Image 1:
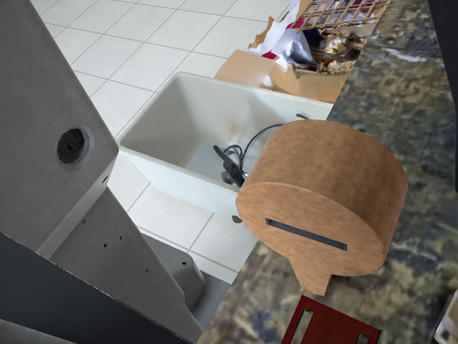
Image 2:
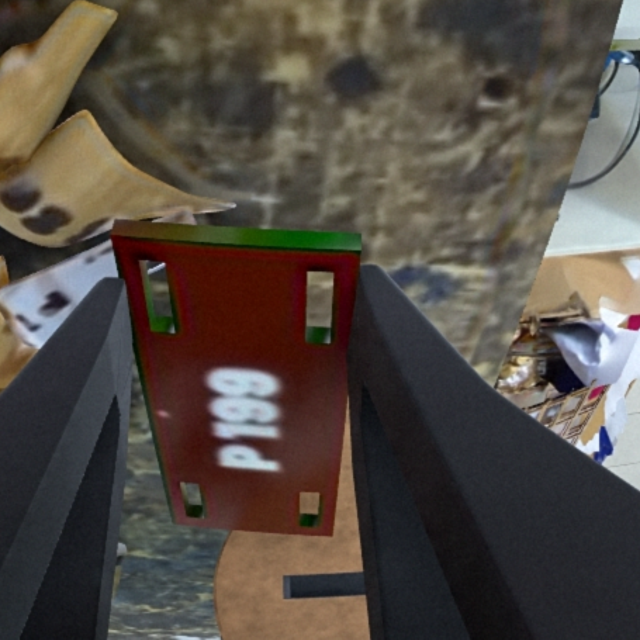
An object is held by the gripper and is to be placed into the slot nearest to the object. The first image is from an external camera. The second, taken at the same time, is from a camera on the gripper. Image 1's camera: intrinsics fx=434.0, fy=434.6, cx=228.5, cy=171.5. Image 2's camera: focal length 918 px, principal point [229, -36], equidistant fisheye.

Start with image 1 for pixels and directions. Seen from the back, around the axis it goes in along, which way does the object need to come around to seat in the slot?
Counterclockwise
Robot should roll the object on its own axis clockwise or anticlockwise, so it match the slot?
anticlockwise
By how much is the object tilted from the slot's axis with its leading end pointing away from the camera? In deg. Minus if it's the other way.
0
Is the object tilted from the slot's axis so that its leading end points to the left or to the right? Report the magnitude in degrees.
1° right
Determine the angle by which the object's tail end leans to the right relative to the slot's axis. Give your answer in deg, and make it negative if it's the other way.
-1
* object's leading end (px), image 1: [340, 313]
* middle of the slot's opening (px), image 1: [304, 233]
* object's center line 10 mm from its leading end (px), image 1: [329, 339]
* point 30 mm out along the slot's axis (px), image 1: [273, 302]
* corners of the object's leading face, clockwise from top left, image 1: [301, 294], [381, 330], [380, 332], [301, 297]
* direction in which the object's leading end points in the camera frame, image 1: [0.46, -0.75, 0.47]
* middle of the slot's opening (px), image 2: [369, 582]
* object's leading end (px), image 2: [252, 525]
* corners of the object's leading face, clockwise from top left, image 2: [174, 511], [333, 524], [332, 536], [172, 523]
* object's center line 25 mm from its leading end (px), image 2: [248, 463]
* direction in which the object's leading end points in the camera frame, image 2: [0.04, 0.86, 0.51]
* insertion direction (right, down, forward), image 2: [0.06, 0.86, 0.51]
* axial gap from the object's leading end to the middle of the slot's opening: 23.1 mm
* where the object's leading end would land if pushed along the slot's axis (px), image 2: [257, 569]
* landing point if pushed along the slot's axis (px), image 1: [360, 257]
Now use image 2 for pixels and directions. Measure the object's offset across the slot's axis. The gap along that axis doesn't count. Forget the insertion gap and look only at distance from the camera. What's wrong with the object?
Too far from the camera.
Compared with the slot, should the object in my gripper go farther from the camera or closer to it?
It should go closer to the camera.
